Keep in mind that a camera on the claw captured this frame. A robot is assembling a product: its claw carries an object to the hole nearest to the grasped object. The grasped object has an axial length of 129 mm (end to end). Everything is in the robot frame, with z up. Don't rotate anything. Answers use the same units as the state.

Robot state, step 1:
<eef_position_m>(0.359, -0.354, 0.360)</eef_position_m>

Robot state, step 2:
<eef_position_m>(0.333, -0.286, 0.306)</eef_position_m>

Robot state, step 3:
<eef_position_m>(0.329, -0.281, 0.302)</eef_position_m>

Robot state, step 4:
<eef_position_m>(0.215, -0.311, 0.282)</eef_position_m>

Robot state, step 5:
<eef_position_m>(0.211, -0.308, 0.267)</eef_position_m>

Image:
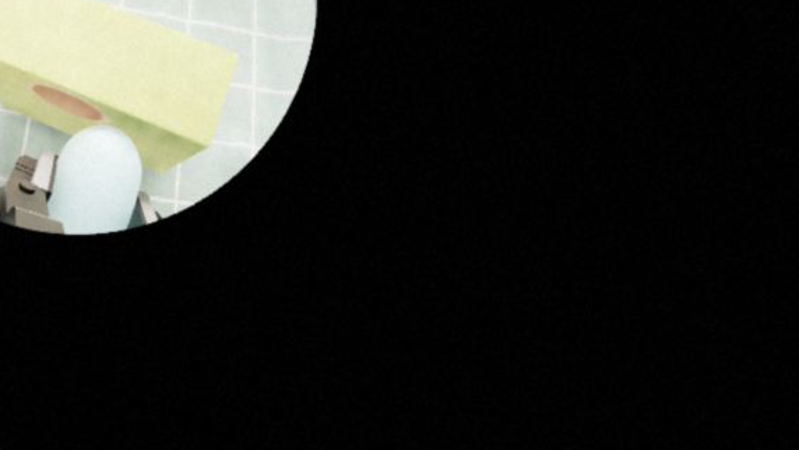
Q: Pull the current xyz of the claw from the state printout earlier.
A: (0.211, -0.308, 0.267)
